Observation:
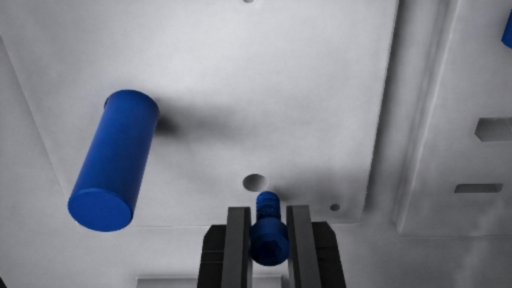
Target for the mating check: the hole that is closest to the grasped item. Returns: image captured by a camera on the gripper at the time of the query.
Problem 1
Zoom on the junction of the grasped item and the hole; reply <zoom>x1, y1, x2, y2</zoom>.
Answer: <zoom>200, 118, 370, 288</zoom>
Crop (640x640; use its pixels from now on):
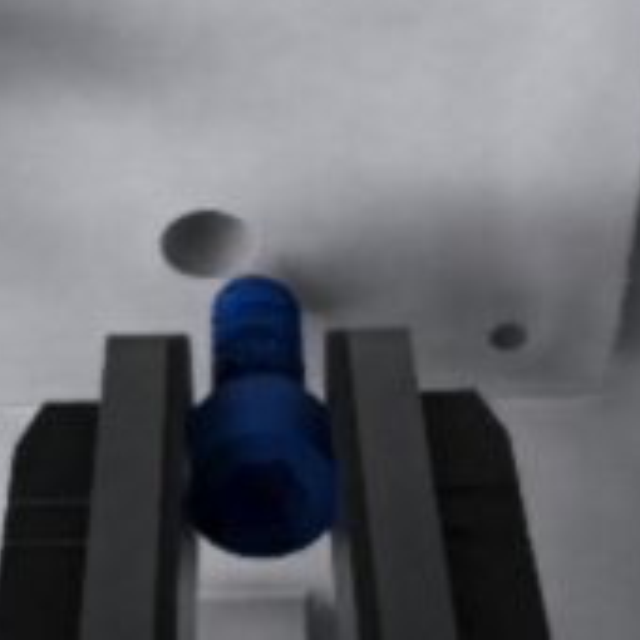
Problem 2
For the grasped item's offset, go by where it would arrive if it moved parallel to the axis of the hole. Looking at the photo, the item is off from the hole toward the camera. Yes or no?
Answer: No
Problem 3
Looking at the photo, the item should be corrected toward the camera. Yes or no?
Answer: Yes
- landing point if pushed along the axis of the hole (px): [255, 276]
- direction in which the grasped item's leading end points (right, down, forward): [0.00, -0.43, 0.90]
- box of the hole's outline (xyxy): [162, 212, 256, 278]
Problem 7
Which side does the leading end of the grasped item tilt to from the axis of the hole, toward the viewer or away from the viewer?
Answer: away
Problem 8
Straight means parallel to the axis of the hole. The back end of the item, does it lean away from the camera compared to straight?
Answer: No
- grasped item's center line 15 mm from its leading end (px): [259, 402]
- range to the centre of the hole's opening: 17.6 cm
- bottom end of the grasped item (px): [255, 310]
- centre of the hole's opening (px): [209, 245]
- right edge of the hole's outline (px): [256, 245]
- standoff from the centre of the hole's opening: 4.4 mm
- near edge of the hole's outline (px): [208, 211]
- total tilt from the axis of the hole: 15°
